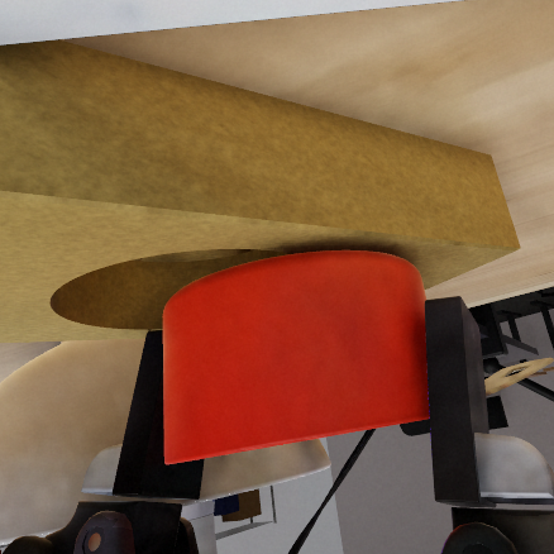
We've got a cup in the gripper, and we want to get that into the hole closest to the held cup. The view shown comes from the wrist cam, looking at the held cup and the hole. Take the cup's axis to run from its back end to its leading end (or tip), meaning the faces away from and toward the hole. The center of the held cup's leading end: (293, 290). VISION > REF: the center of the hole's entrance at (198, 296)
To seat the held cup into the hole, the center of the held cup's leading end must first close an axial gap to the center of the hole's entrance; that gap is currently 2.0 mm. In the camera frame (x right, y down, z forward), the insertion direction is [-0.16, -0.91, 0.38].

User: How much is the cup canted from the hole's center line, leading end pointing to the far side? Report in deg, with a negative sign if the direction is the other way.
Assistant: 0
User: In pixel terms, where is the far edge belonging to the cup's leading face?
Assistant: (288, 317)
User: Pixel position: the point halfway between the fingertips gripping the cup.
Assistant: (307, 306)
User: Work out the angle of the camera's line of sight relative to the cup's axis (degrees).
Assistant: 75°
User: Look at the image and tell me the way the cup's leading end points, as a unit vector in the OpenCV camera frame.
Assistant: [-0.16, -0.91, 0.38]
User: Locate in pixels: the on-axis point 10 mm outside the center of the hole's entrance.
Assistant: (201, 338)
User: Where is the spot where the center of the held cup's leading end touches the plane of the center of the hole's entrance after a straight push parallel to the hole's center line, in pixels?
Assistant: (292, 282)
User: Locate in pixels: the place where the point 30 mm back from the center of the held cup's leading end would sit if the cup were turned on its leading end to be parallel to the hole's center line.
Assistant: (312, 420)
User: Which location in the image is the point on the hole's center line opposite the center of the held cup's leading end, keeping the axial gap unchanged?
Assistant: (199, 304)
